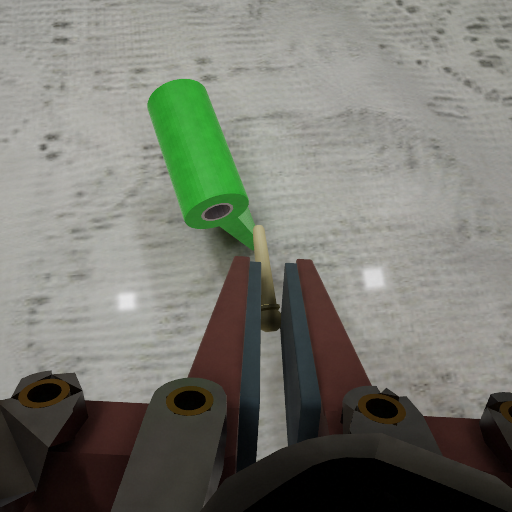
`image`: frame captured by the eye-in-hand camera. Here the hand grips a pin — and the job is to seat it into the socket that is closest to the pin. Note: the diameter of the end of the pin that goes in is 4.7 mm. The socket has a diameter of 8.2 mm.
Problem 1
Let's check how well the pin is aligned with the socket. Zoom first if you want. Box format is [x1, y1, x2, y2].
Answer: [120, 60, 350, 290]
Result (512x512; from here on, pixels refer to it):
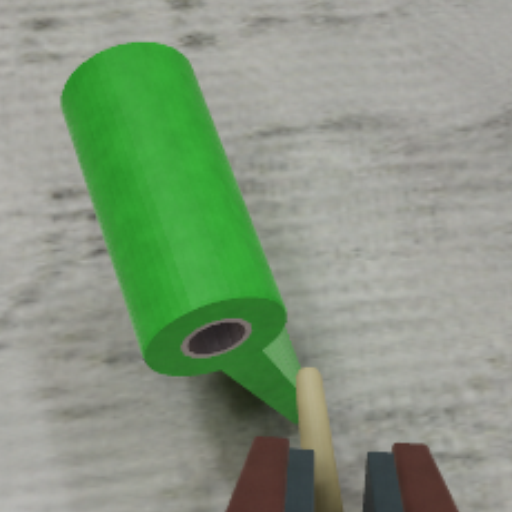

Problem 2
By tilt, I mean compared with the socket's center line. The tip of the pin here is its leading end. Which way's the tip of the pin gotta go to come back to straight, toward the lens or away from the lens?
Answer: Away

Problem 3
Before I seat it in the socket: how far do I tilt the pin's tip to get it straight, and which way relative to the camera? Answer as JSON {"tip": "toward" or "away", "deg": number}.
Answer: {"tip": "away", "deg": 6}

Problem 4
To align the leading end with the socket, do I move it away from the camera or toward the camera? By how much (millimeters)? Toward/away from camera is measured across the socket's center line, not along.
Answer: 3.4 mm away

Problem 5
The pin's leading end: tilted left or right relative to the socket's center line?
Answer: right
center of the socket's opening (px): [216, 338]
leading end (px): [307, 370]
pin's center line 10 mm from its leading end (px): [316, 445]
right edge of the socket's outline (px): [245, 327]
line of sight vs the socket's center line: 64°
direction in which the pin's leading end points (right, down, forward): [-0.12, -0.97, 0.23]
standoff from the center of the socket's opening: 10.4 mm
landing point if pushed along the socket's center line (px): [281, 302]
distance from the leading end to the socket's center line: 10.3 mm
